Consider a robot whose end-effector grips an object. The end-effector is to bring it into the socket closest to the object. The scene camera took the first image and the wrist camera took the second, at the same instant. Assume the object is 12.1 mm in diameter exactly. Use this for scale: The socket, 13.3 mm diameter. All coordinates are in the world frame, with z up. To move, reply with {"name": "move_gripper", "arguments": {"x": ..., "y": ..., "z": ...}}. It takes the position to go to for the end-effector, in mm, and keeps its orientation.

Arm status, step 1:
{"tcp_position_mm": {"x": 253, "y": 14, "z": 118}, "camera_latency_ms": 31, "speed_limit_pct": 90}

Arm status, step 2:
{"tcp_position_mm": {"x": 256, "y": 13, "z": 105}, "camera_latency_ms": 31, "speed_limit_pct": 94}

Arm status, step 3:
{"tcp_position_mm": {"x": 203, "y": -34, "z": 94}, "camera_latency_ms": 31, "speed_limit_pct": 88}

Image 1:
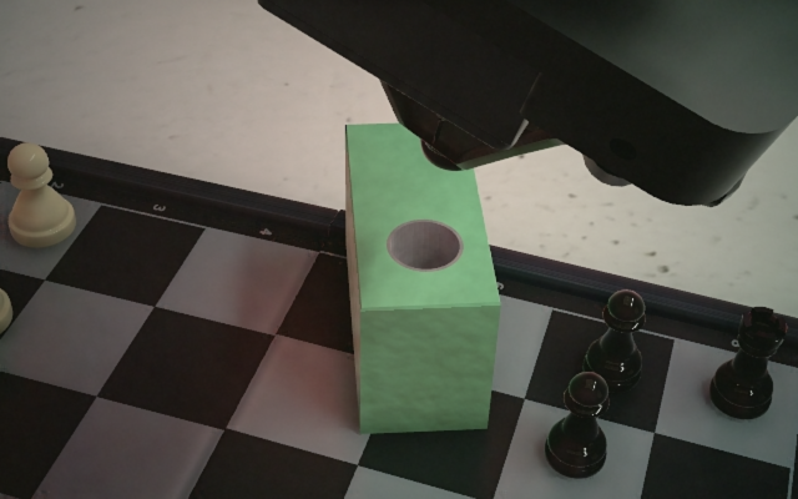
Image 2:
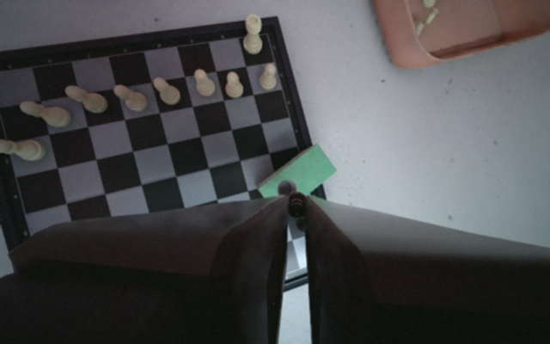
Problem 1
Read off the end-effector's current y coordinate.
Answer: -34 mm
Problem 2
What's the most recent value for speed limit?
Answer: 88%
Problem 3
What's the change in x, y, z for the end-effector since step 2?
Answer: {"x": -53, "y": -47, "z": -11}
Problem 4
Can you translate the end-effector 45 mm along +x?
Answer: {"name": "move_gripper", "arguments": {"x": 248, "y": -34, "z": 94}}
